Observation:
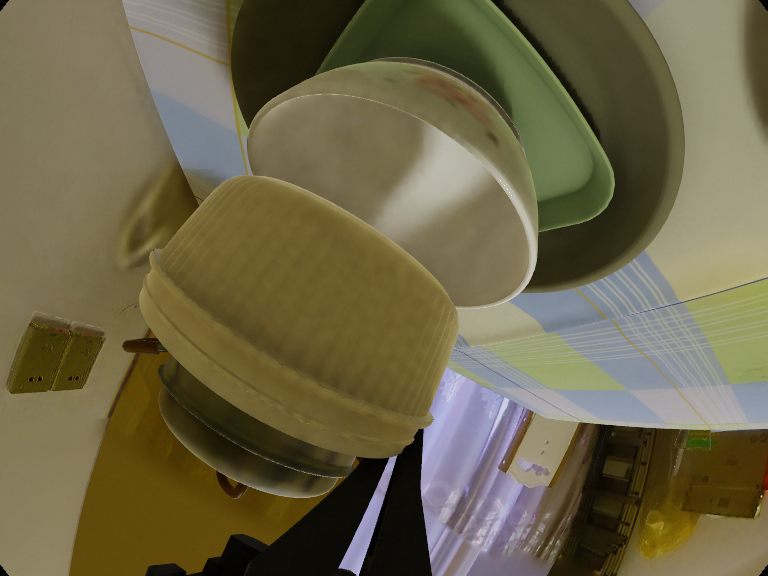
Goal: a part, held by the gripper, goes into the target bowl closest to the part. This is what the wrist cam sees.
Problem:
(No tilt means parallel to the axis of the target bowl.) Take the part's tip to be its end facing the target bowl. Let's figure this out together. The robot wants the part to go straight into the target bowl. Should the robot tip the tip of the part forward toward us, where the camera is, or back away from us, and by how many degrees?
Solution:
Back away from us, 11 degrees.

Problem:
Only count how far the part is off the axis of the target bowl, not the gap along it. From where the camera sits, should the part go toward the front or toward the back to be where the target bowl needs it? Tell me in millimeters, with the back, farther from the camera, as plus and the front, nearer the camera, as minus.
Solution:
-5.8 mm
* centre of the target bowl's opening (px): (375, 225)
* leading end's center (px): (345, 249)
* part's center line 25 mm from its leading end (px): (311, 304)
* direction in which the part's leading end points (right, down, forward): [0.50, -0.85, 0.15]
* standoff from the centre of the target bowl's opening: 12.7 mm
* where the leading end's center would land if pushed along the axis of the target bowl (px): (360, 224)
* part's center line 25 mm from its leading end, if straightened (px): (313, 304)
